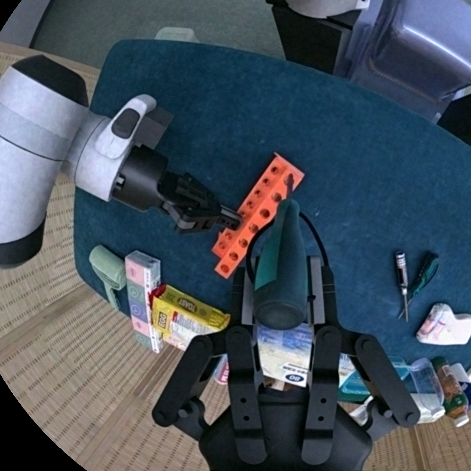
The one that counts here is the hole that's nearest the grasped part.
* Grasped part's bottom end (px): [291, 173]
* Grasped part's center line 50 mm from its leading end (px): [289, 188]
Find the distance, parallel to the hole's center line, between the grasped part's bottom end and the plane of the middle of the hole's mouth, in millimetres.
Can't tell exactly from nearly end-on: roughly 0 to 12 mm. A look from the side would settle it.
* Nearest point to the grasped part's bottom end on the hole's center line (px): [288, 181]
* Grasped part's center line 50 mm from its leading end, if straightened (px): [286, 176]
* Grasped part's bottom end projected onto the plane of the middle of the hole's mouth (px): [291, 173]
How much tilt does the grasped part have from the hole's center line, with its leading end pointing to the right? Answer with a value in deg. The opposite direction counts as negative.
-4
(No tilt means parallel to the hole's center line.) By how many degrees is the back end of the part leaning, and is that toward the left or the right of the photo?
4°, toward the right.
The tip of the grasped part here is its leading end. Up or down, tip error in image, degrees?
Up 14°
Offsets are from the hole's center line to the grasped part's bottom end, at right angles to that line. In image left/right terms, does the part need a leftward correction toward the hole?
Yes
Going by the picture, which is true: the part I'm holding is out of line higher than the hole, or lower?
higher
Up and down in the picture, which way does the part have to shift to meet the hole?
Down
